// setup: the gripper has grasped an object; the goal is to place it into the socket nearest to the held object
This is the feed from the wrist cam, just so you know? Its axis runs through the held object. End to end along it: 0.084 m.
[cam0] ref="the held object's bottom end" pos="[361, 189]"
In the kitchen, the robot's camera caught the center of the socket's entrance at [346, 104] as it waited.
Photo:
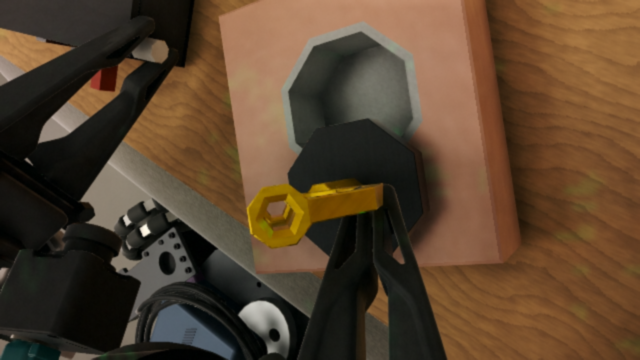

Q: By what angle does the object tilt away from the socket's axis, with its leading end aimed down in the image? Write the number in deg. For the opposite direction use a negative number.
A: 0

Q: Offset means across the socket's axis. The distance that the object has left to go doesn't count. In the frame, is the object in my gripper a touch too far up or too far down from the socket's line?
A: down

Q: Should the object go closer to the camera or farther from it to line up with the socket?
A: Farther

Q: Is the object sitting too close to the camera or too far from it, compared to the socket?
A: Too close

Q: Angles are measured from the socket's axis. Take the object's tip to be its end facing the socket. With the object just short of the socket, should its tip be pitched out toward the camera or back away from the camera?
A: Out toward the camera

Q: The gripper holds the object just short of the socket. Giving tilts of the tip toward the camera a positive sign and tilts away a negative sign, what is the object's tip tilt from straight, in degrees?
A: -5°

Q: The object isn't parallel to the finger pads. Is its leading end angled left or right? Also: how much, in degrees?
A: 12 degrees right
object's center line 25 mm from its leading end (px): [332, 196]
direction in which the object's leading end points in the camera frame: [0.43, -0.07, 0.90]
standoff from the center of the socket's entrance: 0.18 cm
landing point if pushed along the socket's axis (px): [364, 189]
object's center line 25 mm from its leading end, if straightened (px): [326, 196]
